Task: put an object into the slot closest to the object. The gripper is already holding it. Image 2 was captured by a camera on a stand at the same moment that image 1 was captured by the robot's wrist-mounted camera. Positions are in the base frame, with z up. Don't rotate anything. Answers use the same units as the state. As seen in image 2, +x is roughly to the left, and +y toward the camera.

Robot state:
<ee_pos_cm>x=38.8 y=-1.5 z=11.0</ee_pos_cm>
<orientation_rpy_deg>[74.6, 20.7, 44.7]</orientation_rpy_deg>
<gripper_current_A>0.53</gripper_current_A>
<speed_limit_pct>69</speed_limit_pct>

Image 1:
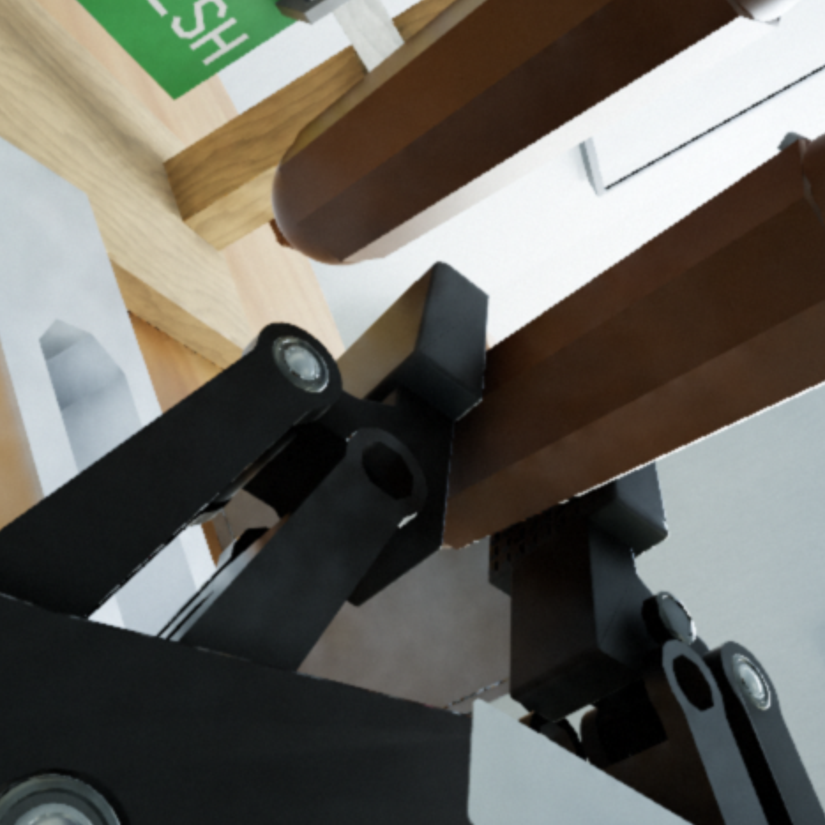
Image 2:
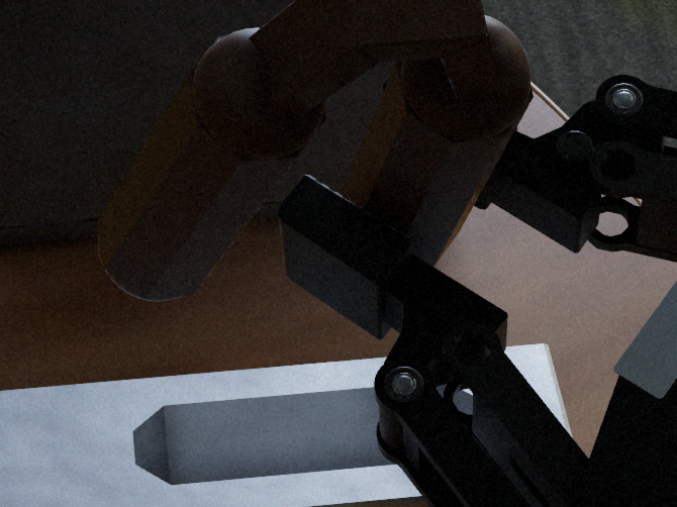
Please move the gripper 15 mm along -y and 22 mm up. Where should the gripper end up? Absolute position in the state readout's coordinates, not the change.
x=38.8 y=-3.0 z=13.2
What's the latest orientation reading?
[74.6, 20.7, 44.7]
